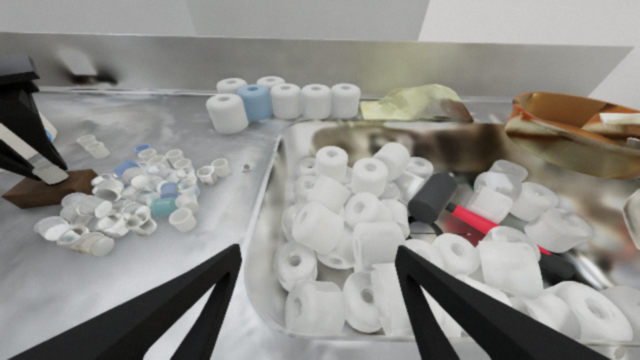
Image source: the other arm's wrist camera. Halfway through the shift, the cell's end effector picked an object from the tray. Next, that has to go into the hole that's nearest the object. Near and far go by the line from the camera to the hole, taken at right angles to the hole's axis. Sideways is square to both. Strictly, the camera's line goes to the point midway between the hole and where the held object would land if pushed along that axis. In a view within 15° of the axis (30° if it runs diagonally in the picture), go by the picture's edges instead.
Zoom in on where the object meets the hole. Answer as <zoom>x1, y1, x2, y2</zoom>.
<zoom>10, 130, 110, 230</zoom>
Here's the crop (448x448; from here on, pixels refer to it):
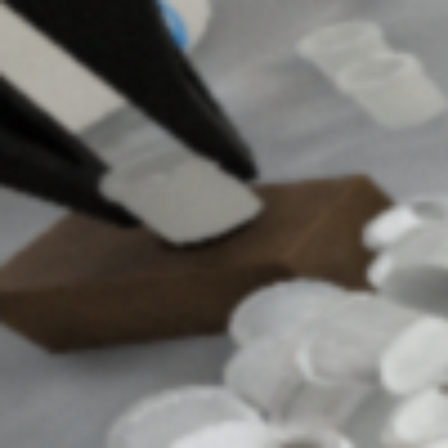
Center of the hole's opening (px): [211, 226]
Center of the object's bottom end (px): [217, 222]
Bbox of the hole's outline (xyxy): [160, 202, 260, 252]
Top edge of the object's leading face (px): [262, 202]
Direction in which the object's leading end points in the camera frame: [0.08, 0.78, 0.63]
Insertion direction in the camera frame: [-0.02, 0.72, 0.69]
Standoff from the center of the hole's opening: 0.2 cm
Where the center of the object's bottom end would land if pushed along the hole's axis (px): [226, 229]
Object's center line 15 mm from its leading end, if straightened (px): [160, 176]
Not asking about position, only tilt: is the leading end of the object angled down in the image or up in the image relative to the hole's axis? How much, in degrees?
Down, 2°
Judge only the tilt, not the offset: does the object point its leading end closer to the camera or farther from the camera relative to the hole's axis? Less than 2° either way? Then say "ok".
Closer
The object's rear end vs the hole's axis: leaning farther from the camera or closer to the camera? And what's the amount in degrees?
Farther, 7°
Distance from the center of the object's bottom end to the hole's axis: 0.5 cm
